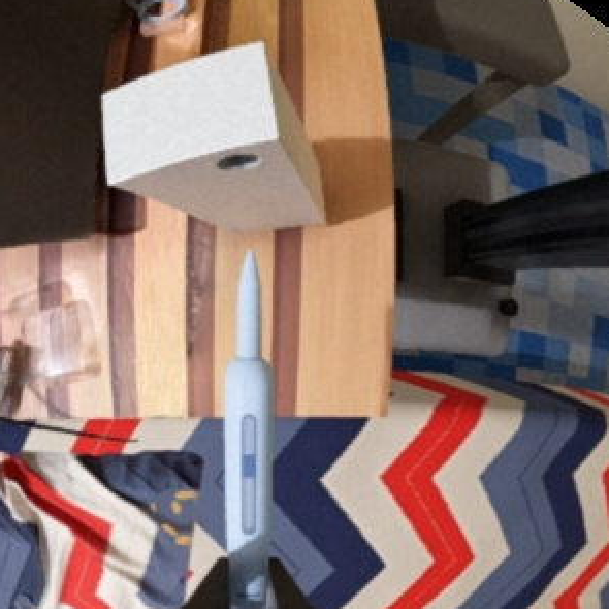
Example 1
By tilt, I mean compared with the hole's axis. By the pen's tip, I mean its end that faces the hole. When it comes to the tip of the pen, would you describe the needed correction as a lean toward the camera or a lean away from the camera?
Toward

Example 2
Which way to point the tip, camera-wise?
Toward the camera.

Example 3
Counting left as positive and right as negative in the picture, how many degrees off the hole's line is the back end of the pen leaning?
7°

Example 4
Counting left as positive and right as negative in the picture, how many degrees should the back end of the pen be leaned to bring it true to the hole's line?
-7°
